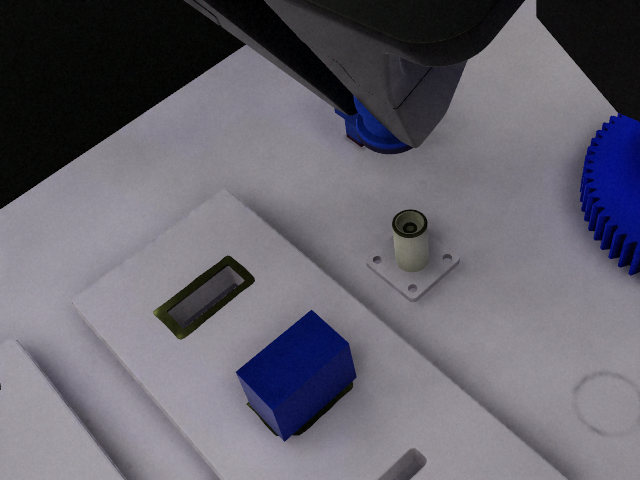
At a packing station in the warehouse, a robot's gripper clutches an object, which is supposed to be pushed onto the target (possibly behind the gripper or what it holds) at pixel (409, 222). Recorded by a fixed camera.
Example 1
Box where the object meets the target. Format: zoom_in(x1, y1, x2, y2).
zoom_in(310, 60, 520, 270)
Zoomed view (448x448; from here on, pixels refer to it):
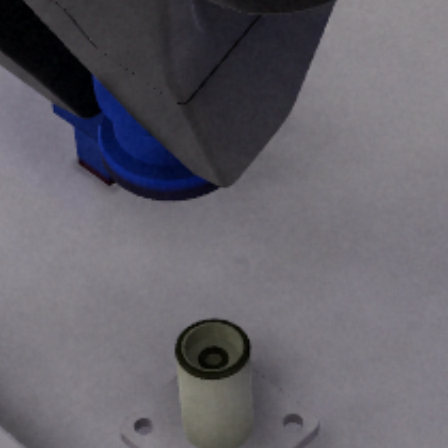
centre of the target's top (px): (212, 346)
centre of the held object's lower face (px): (175, 149)
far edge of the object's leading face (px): (171, 95)
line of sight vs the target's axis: 38°
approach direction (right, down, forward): [0.13, 0.60, 0.79]
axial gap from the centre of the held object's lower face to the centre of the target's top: 30.4 mm
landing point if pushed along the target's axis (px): (192, 341)
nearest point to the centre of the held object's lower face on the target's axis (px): (197, 155)
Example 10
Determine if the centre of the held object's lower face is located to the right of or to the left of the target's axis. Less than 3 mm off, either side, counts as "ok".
ok
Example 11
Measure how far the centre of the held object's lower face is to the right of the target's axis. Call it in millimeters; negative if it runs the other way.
-2.1
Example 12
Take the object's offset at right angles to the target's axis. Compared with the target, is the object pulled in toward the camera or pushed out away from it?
Pushed out
